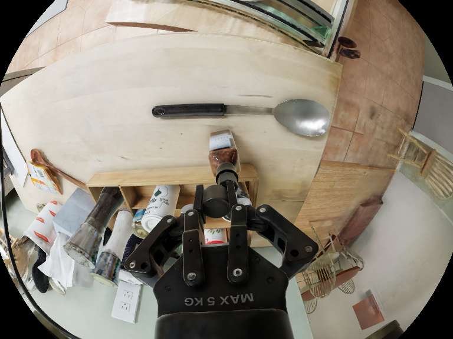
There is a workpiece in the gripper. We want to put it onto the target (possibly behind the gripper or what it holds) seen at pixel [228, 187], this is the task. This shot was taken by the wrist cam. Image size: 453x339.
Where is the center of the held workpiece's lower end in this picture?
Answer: (215, 195)
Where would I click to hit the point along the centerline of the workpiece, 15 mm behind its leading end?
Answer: (216, 205)
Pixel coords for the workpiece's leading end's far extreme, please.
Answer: (217, 204)
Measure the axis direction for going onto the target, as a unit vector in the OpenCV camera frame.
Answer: [-0.07, -0.50, 0.86]
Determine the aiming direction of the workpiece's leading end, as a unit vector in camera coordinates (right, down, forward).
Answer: [-0.08, -0.50, 0.86]
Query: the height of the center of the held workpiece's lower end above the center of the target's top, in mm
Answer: 8.4
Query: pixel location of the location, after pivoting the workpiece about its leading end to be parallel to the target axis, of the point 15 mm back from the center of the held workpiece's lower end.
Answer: (216, 204)
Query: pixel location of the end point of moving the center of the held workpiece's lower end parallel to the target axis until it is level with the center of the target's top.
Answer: (215, 190)
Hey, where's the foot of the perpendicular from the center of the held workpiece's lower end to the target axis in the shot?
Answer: (228, 192)
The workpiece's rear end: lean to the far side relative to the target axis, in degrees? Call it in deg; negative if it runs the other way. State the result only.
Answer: 0
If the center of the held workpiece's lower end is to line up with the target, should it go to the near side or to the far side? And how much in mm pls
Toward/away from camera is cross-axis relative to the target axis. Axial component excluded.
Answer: 1.5 mm to the near side
